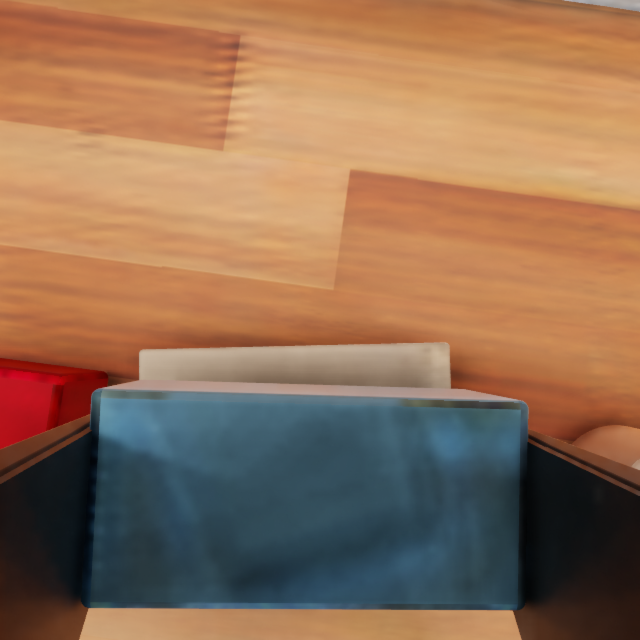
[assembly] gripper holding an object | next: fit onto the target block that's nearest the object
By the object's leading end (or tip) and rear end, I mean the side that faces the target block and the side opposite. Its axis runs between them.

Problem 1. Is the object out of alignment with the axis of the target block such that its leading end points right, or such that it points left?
Left
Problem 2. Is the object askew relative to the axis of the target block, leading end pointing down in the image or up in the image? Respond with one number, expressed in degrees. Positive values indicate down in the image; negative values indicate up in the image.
0
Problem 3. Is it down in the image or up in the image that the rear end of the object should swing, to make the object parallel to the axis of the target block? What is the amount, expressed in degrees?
0°
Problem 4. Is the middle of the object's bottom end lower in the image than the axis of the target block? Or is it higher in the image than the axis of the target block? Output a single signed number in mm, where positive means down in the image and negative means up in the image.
+6.7
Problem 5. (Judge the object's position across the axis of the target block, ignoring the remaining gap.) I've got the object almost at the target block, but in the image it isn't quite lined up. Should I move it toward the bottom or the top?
top
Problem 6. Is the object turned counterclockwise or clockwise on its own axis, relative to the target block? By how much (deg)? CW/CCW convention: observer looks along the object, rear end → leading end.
3° clockwise
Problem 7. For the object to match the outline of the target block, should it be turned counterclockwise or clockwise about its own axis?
Counterclockwise
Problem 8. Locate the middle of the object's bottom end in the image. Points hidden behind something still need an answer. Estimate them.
(303, 463)
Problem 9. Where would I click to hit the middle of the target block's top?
(296, 421)
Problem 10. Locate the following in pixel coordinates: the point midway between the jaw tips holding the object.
(300, 434)
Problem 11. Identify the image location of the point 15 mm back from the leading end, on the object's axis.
(307, 480)
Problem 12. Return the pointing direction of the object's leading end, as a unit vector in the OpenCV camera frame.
[-0.07, 0.05, 1.00]
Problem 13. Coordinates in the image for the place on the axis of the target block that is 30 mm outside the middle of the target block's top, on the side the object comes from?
(289, 442)
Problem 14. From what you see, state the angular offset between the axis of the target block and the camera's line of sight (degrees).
6
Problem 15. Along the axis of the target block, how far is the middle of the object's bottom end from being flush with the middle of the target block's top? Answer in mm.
Can't tell exactly from nearly end-on: probably 4 to 17 mm. A side view would help.
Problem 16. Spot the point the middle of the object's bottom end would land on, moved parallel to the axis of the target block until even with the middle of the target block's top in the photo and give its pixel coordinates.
(303, 456)
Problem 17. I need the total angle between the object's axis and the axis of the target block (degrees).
4
